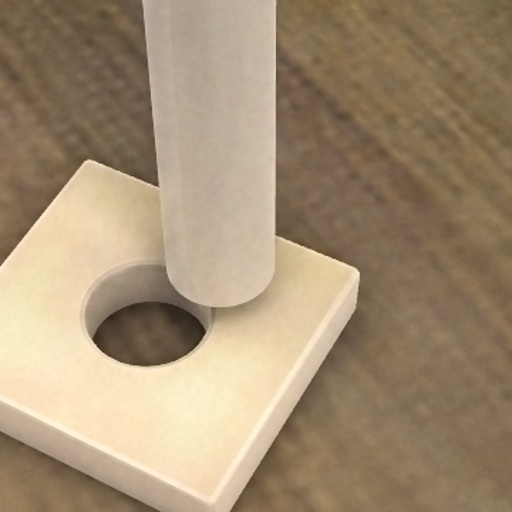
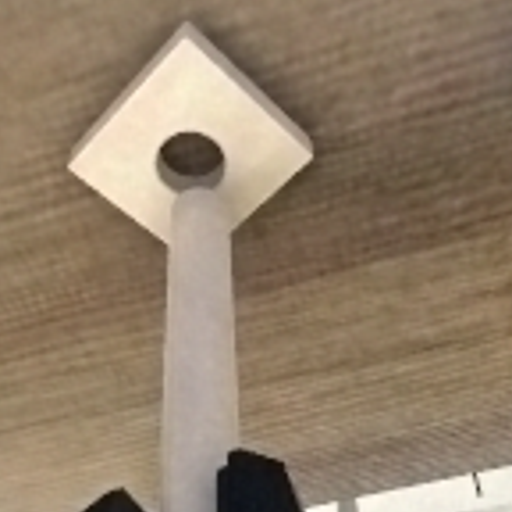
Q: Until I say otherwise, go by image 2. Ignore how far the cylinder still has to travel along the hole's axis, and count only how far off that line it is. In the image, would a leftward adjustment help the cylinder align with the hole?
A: Yes
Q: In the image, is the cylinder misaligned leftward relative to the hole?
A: No
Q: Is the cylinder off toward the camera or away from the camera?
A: away from the camera
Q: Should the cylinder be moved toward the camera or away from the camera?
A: toward the camera
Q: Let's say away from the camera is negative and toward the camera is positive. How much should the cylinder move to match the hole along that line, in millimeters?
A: +11 mm
